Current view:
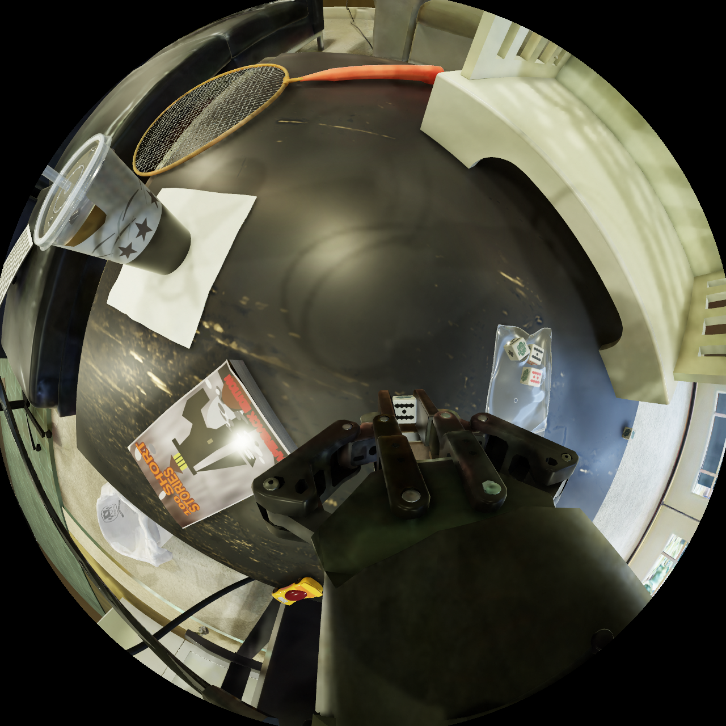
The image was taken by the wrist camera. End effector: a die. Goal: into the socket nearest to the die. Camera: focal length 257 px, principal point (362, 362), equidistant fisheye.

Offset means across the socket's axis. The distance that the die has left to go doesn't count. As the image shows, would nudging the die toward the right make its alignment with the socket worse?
No
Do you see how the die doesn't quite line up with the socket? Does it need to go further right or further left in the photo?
It needs to go further right.
